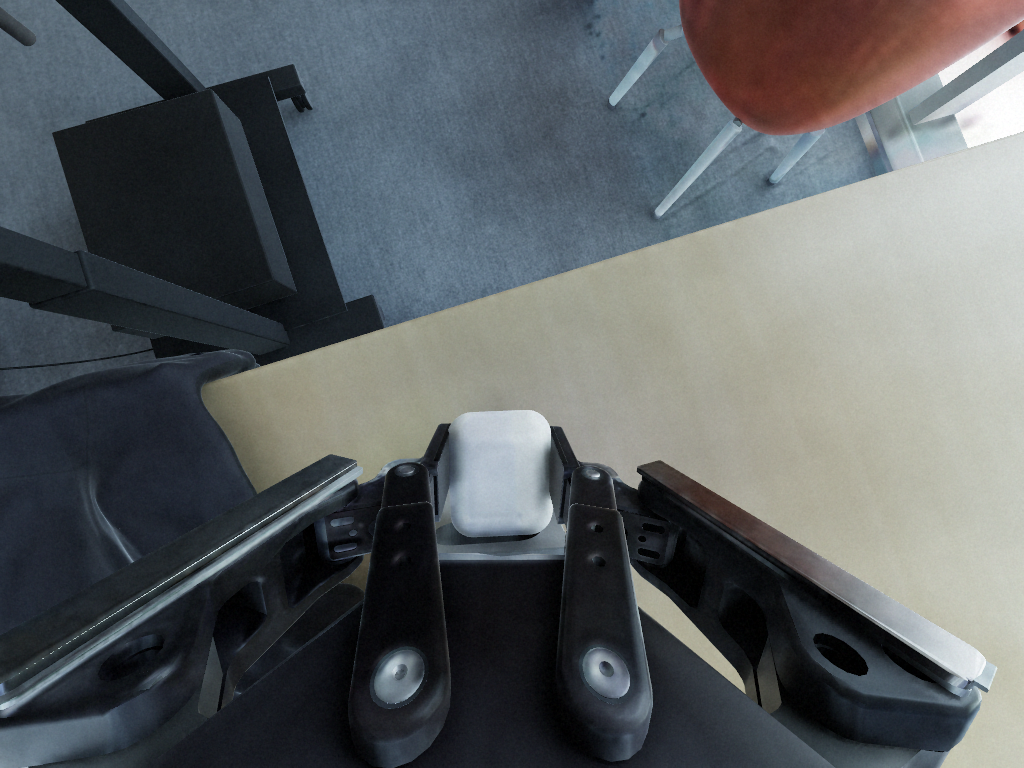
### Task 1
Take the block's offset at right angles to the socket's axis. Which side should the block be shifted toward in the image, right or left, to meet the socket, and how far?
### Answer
Left, 6 mm

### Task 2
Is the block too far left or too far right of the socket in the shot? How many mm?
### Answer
Right, 6 mm

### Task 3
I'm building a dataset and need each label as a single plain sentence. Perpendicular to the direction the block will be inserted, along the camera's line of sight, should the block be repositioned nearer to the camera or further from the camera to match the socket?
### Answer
It should be repositioned further from the camera.

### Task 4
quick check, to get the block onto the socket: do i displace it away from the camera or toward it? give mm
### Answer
away from the camera, 6 mm

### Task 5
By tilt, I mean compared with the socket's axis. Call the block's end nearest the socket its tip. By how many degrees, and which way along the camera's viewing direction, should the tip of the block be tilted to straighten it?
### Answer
9° toward the camera
